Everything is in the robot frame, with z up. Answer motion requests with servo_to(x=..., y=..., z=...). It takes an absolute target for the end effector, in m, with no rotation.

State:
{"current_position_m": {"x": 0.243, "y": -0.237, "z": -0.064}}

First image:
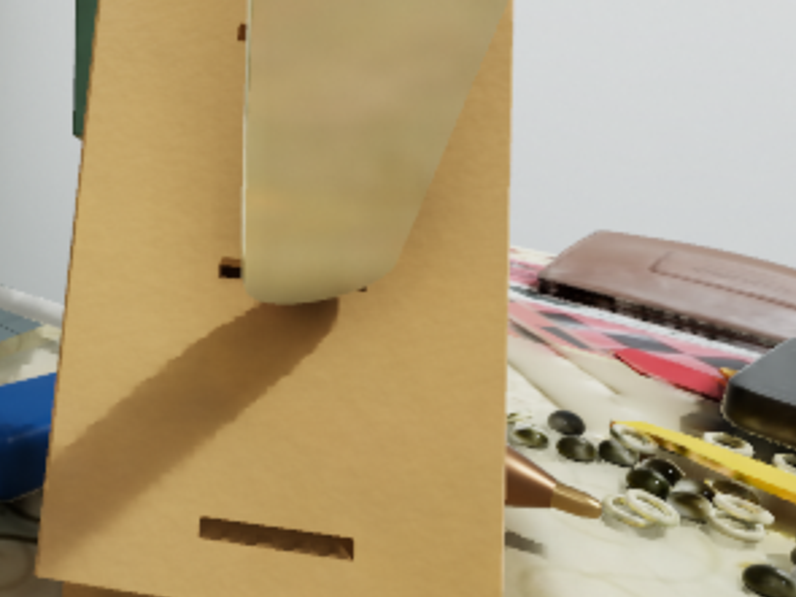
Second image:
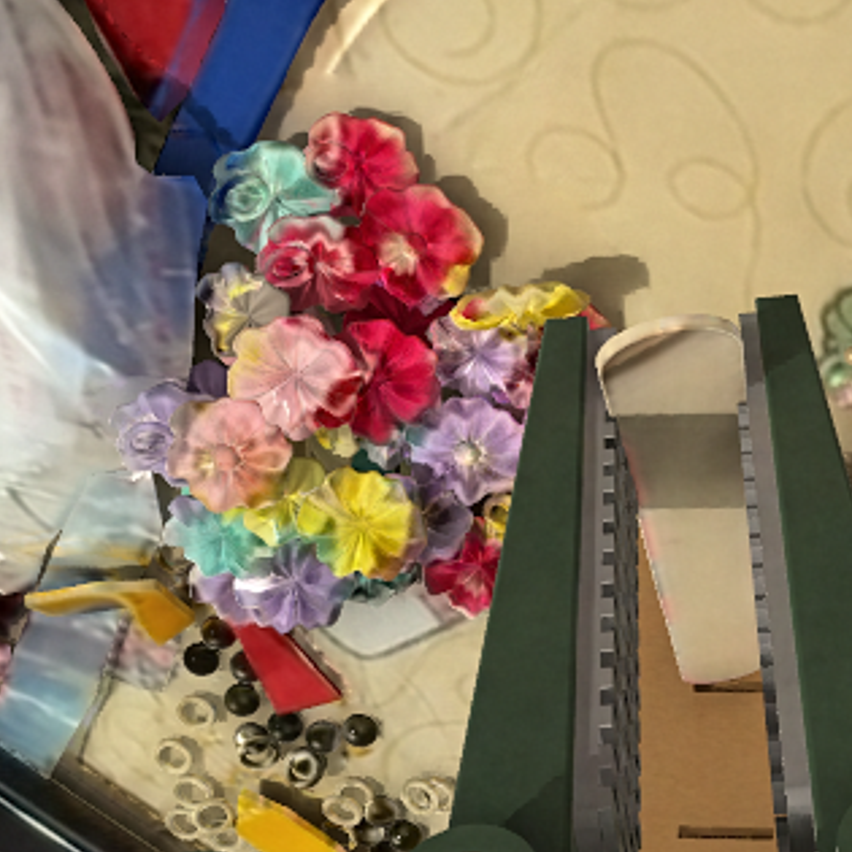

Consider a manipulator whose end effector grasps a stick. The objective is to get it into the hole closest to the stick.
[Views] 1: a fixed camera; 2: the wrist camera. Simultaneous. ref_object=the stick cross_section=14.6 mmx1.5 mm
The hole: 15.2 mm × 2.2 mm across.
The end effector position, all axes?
{"x": 0.243, "y": -0.237, "z": -0.064}
